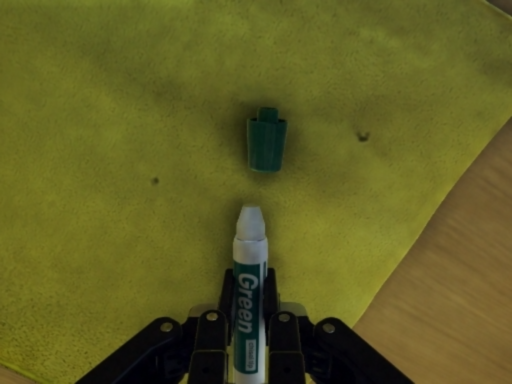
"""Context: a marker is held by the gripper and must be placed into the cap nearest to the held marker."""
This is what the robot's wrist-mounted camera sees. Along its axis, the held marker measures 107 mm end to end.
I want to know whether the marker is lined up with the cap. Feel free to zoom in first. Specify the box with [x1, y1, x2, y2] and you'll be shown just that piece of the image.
[180, 120, 360, 300]
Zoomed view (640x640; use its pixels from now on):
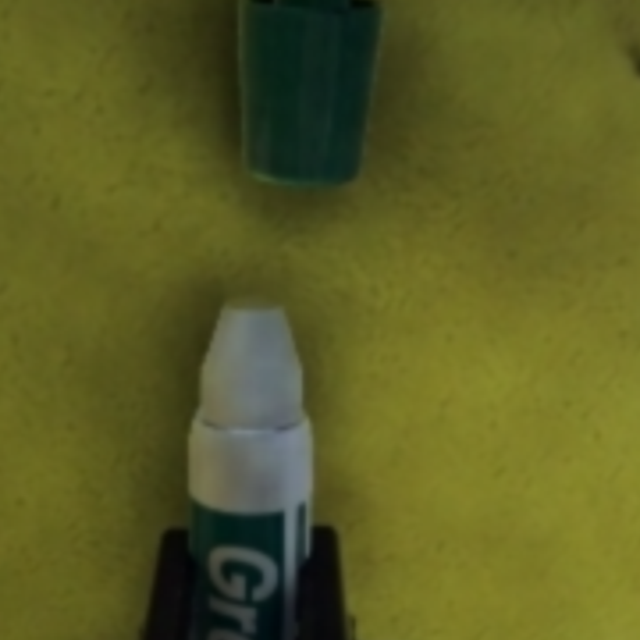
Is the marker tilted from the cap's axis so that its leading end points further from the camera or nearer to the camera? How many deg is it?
6 degrees further
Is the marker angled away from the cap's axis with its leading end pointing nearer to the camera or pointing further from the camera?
Further
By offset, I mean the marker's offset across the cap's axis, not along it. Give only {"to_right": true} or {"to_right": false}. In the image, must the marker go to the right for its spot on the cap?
{"to_right": true}
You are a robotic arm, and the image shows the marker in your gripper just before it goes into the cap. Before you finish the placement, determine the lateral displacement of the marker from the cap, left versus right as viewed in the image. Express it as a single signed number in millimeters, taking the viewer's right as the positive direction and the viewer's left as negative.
-6.0 mm
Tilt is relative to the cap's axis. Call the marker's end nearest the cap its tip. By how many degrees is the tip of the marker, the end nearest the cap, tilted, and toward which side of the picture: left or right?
2° to the left
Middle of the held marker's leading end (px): [252, 303]
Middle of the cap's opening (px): [302, 170]
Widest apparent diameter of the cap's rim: 109 px
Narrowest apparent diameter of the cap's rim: 28 px
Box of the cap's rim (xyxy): [248, 157, 356, 185]
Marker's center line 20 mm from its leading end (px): [250, 438]
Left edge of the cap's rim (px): [248, 168]
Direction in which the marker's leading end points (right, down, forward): [0.02, -0.98, -0.21]
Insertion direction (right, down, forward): [0.04, -0.95, -0.32]
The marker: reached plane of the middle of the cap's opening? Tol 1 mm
No
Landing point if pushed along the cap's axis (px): [258, 168]
